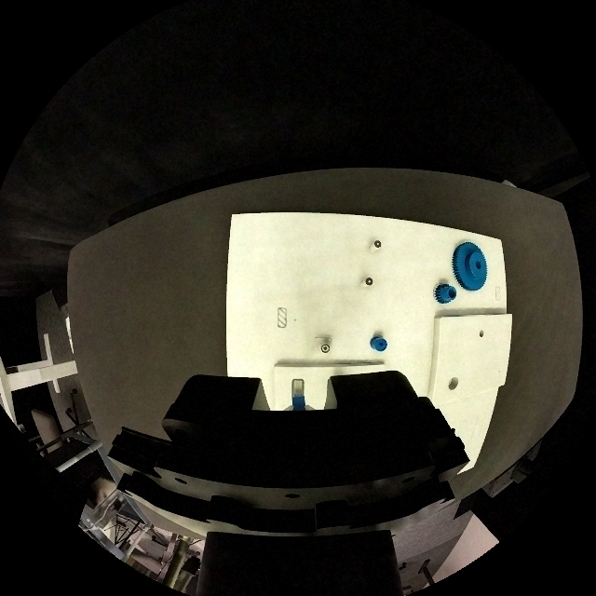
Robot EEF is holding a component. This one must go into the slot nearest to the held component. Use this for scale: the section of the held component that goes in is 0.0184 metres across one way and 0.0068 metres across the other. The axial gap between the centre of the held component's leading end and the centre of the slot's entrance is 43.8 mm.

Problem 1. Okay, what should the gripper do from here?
Swing the component's tail end 4° further from the camera, pivoting on its leading end. Twist it 8° clockwise, as seen from its tail end. Move the component 1.4 mm to the left and 4.4 mm further from the camera. Then push it straight in.

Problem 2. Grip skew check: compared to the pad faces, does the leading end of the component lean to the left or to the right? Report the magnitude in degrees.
left, 1°
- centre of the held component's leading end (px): (299, 404)
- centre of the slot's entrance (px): (297, 389)
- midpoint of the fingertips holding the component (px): (298, 409)
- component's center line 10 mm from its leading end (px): (299, 408)
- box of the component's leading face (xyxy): [294, 393, 304, 414]
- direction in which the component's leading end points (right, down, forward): [-0.01, 0.10, 0.99]
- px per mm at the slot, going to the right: 1.0
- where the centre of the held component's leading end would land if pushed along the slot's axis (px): (299, 385)
